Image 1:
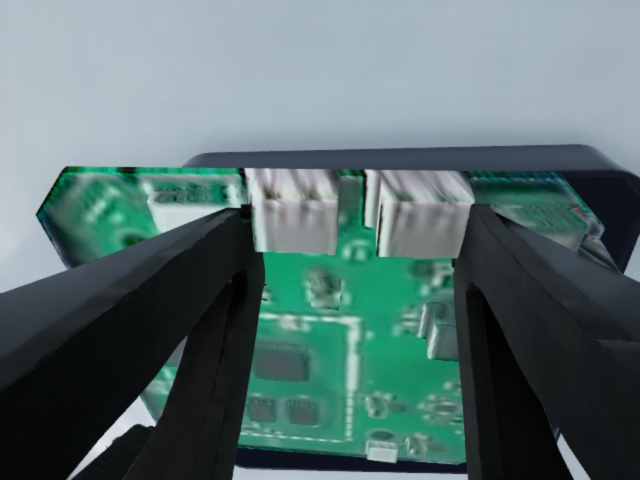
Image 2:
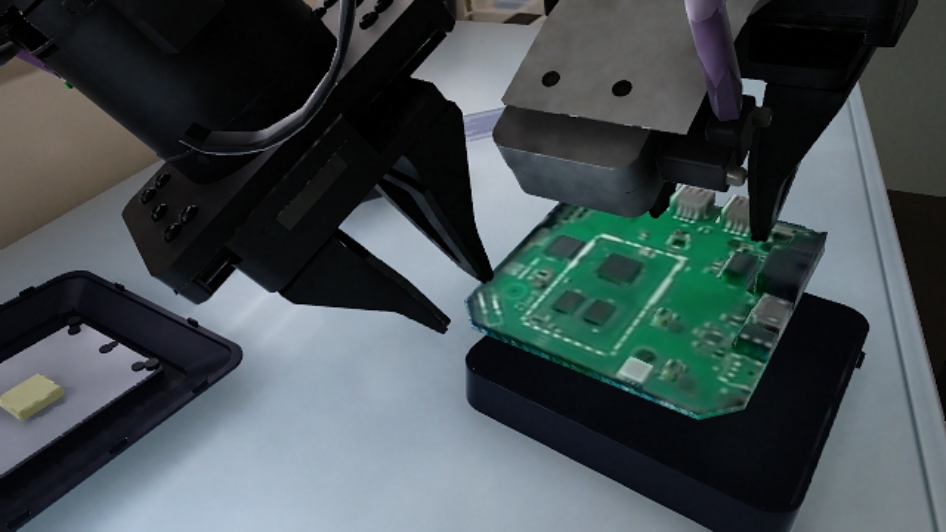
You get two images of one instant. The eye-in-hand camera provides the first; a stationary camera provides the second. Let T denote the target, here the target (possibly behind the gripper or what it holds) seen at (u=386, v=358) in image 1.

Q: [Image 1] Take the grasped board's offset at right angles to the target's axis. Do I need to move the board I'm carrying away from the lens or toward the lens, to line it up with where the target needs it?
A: I need to move it away from the lens.
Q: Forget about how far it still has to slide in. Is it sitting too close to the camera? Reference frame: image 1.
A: Yes
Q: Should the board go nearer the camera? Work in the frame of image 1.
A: No
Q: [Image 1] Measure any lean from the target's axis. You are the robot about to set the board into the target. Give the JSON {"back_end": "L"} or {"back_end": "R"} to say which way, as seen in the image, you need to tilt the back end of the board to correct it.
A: {"back_end": "R"}
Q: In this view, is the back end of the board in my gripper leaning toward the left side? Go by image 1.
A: Yes
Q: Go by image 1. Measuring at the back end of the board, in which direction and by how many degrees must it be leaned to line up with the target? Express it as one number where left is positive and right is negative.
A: -3.3°
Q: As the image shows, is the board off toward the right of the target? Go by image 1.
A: No
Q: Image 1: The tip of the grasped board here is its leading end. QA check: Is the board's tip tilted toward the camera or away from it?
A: The tip is tilted 8.6° toward the camera.
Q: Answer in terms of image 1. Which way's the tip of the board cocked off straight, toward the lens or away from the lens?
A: Toward
